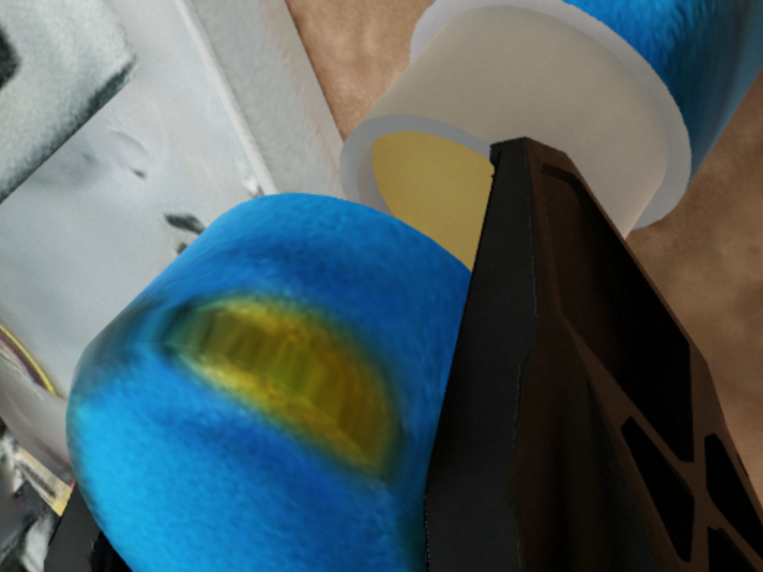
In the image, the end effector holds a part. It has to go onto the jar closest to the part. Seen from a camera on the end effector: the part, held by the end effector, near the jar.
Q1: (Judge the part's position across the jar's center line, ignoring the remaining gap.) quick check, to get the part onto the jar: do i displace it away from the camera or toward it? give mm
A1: away from the camera, 6 mm
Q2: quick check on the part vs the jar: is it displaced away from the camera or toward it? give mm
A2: toward the camera, 6 mm
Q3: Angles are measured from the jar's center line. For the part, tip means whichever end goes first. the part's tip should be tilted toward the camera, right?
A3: yes
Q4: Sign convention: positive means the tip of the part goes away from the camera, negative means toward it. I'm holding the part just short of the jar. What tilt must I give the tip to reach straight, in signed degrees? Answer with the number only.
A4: -14.6
